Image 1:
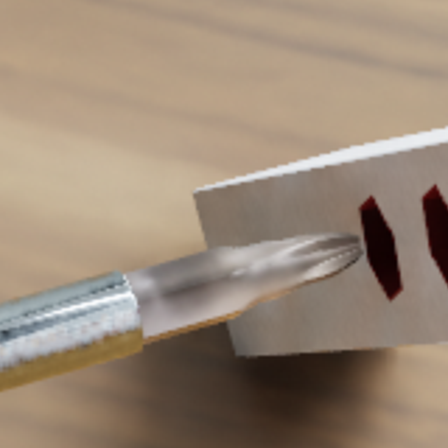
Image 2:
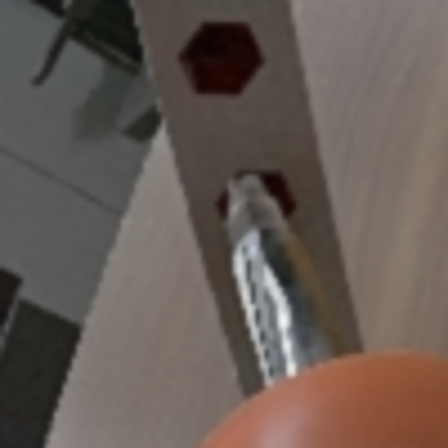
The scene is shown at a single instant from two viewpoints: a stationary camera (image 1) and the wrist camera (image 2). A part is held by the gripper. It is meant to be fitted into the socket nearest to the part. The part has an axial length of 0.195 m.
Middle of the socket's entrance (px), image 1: (380, 248)
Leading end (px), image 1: (358, 244)
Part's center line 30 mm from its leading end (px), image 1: (74, 325)
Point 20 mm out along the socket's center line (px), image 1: (194, 300)
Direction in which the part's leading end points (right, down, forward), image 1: [0.90, -0.28, 0.34]
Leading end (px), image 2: (242, 183)
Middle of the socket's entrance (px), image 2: (256, 205)
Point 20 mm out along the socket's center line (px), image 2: (278, 269)
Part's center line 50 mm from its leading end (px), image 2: (310, 372)
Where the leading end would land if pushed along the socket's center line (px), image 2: (239, 173)
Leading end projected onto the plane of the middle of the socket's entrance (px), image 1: (392, 235)
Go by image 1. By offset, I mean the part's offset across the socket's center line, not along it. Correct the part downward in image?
Yes
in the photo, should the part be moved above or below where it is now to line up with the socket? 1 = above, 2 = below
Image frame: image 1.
2
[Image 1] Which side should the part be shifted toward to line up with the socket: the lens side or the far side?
the far side
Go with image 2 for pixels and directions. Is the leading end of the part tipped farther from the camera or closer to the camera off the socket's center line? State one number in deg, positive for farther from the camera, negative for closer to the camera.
1.3
